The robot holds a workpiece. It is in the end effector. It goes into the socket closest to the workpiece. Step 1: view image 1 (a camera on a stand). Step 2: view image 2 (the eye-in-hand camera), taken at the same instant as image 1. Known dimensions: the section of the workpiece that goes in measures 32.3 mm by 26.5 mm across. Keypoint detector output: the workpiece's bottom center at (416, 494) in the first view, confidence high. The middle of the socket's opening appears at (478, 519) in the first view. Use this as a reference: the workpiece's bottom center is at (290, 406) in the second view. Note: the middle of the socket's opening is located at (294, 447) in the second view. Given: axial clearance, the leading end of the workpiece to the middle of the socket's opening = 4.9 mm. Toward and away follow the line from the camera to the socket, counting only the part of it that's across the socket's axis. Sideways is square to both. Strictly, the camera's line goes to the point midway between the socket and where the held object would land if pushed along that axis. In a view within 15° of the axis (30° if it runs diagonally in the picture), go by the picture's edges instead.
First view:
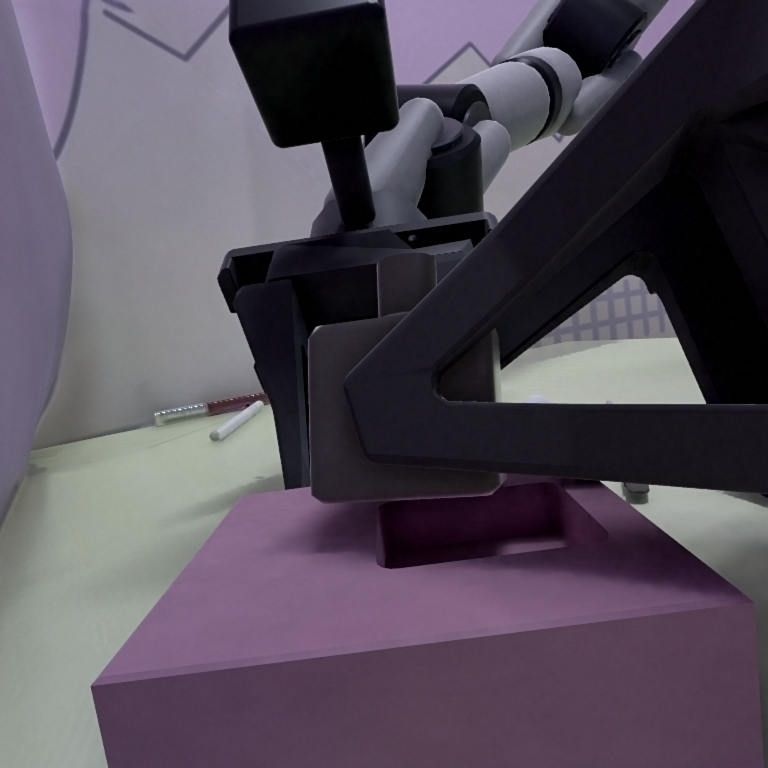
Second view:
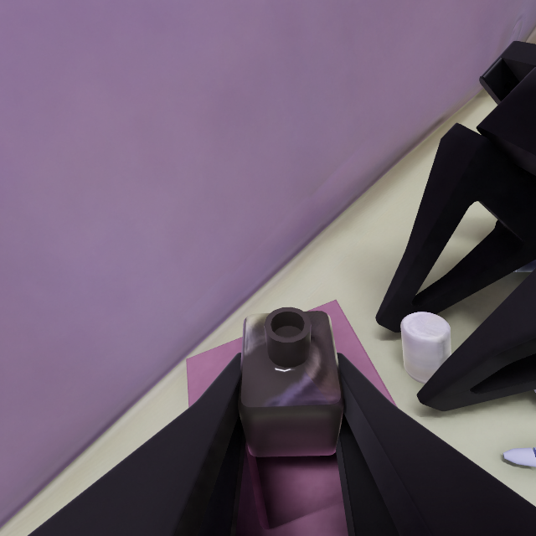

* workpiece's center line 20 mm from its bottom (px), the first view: (408, 385)
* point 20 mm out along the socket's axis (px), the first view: (465, 408)
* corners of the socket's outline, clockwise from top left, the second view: (239, 412), (320, 380), (366, 492), (260, 533)
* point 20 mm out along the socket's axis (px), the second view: (276, 417)
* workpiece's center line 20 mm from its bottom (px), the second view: (291, 372)
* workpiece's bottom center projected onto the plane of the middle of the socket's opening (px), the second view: (294, 413)
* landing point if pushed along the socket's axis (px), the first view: (419, 520)
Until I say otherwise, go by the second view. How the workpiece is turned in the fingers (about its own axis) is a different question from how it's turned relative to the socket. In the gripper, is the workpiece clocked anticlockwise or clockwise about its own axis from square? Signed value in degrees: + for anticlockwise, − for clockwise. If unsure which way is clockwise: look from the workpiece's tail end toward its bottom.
1
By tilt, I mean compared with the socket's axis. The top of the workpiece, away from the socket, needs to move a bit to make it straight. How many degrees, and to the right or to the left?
14° to the left
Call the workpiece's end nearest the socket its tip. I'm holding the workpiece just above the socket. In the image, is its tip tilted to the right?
No
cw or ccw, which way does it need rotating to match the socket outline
ccw
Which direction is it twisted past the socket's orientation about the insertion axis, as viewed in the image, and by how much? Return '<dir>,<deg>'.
clockwise,13
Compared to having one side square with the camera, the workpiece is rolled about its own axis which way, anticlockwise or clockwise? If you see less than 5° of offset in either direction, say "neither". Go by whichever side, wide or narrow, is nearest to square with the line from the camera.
neither
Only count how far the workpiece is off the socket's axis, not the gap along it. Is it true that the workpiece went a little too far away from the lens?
Yes
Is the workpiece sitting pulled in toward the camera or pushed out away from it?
Pushed out away from the camera, 9 mm.
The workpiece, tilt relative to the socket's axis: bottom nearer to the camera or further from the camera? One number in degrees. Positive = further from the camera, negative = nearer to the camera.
7
